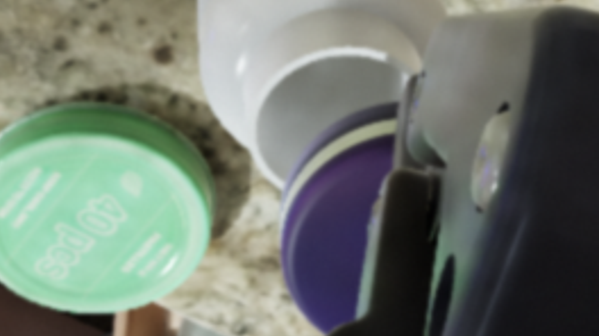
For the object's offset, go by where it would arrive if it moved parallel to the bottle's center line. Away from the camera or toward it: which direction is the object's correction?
Toward the camera.

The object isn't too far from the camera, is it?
Yes, it is.

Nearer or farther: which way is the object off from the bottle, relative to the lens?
Farther

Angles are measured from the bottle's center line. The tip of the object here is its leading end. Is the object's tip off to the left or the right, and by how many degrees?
The right, 1.9°

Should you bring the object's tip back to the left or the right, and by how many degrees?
The left, 1.9°

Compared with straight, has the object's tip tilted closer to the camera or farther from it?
Farther from the camera.

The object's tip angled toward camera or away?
away

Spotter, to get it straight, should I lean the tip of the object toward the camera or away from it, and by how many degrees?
Toward the camera, 8.3°

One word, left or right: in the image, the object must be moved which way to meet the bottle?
left

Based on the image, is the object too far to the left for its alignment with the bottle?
No
